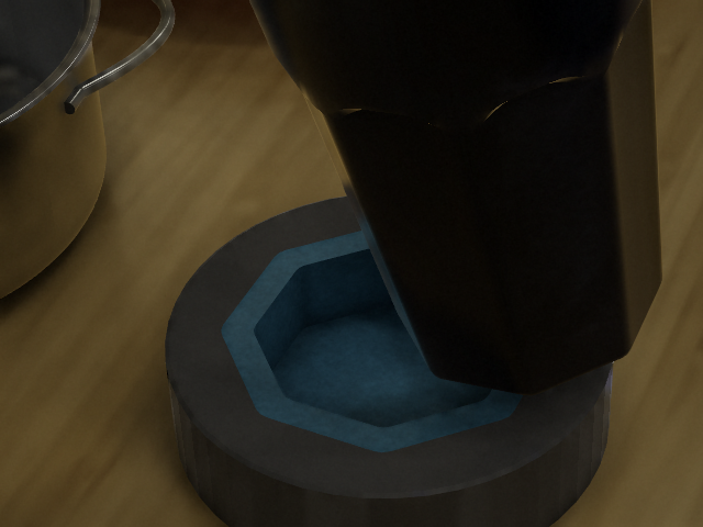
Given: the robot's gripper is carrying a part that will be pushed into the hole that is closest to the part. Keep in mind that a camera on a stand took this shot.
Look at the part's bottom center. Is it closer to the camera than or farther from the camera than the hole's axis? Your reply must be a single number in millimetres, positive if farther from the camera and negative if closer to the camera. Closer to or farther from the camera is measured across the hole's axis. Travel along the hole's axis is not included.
-12.3
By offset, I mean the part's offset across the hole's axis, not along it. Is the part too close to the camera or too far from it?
Too close
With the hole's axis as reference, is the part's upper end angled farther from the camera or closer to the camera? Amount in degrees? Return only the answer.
closer, 4°
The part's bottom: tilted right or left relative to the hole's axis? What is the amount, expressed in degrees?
right, 10°
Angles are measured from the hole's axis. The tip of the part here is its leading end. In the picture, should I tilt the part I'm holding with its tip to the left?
Yes
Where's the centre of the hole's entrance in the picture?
[388, 330]
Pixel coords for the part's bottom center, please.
[529, 299]
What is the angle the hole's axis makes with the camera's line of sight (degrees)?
47°
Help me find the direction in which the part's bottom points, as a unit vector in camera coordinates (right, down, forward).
[0.21, 0.70, 0.68]
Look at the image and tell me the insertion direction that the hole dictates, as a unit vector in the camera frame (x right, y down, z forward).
[0.04, 0.76, 0.65]
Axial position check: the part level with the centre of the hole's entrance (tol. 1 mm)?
no
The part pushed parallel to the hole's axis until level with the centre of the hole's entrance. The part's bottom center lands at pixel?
[527, 370]
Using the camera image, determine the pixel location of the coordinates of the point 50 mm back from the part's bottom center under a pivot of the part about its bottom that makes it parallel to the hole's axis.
[534, 97]
